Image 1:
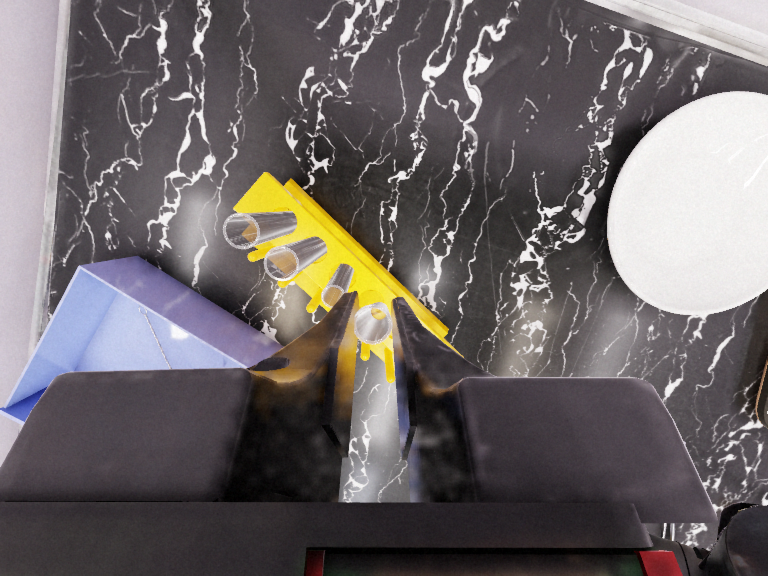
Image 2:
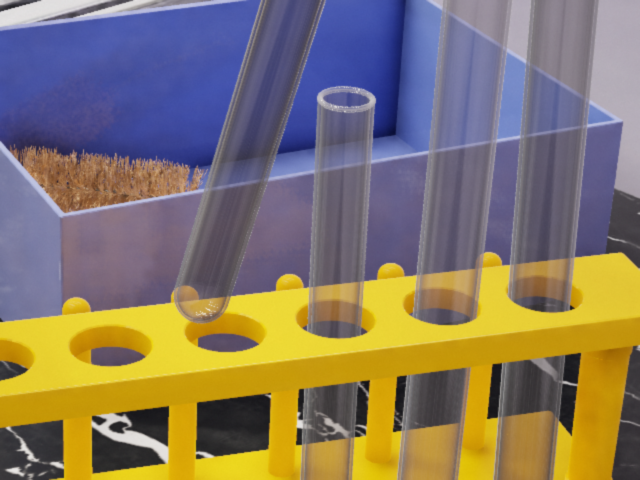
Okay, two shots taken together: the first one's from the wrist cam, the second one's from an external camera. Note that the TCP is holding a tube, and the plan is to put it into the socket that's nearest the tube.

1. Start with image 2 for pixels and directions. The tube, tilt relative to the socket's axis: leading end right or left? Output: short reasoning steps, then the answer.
Leading end at [194, 317]
50 mm back along its center line: [242, 162]
If it were straight, that would be at [198, 148]
The difference has a component of 44.8 px right
At about 3.88 px/mm, that's 44.8 / 3.88 = 11.5 mm
Its rear end leans asin(11.5 / 50) = 13° that way, so its leading end points left
Answer: left
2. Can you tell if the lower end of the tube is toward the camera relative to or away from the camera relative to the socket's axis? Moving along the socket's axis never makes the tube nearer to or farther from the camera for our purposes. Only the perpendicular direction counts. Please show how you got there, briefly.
Image 2: leading end at [194, 317], socket at [225, 331]
Image 1: leading end at [379, 311], socket at [370, 302]
Let g be the gap along the axis, d the offset away from image 2's camera, and s the offset to the right in image 2
s ≈ -8.4 mm
In image 2 it looks 3.5 mm out along the axis: 0.87 g + 0.49 d = 3.5
In image 1 it looks 7.2 mm across the axis (right is positive): -0.84 d - 0.54 s = 7.2
Solving: g = 5.8 mm, d = -3.2 mm
Answer: toward
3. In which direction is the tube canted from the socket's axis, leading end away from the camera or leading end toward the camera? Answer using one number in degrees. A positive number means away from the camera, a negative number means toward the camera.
6
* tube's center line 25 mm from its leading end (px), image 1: [378, 312]
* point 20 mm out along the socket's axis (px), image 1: [370, 309]
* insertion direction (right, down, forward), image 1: [-0.03, -0.22, 0.98]
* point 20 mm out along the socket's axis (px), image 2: [227, 266]
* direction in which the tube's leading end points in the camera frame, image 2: [-0.28, 0.82, 0.51]
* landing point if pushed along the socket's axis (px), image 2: [194, 336]
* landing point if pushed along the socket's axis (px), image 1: [379, 309]
